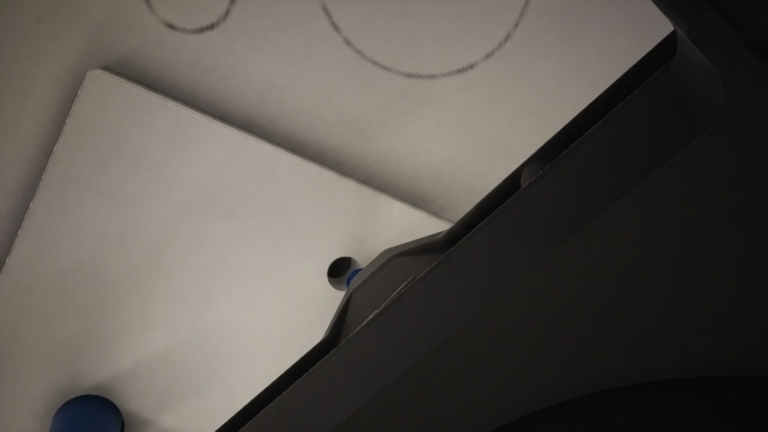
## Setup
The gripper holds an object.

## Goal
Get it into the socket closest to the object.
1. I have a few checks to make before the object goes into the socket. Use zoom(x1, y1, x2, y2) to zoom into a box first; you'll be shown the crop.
zoom(330, 220, 430, 320)
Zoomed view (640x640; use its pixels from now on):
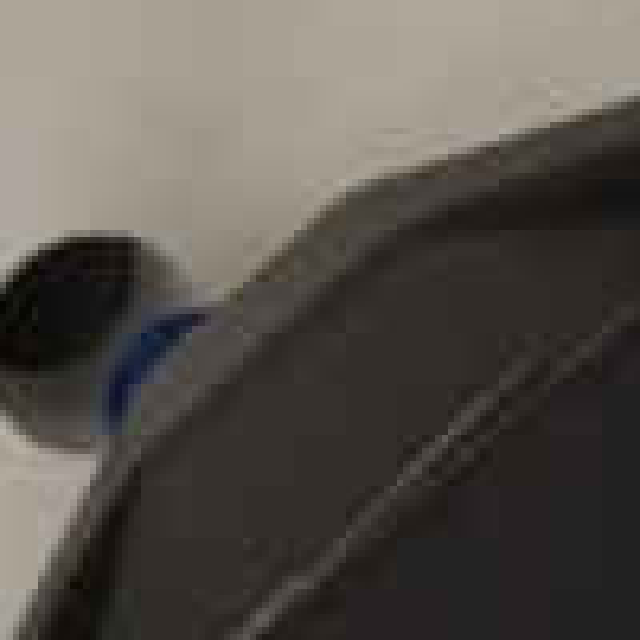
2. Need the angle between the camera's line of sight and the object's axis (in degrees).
17°
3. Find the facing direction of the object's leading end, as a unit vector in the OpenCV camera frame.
[-0.31, -0.01, 0.95]
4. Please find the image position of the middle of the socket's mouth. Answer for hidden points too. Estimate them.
(95,345)
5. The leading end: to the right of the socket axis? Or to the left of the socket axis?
Right
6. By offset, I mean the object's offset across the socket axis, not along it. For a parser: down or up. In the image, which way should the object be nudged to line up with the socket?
up
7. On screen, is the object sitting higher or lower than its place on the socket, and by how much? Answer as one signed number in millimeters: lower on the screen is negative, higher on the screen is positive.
-1.7 mm
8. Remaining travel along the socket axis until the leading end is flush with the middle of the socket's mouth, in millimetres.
5.1 mm
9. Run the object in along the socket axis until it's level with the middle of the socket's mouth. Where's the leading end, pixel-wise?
(173,380)
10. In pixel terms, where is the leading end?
(200,411)
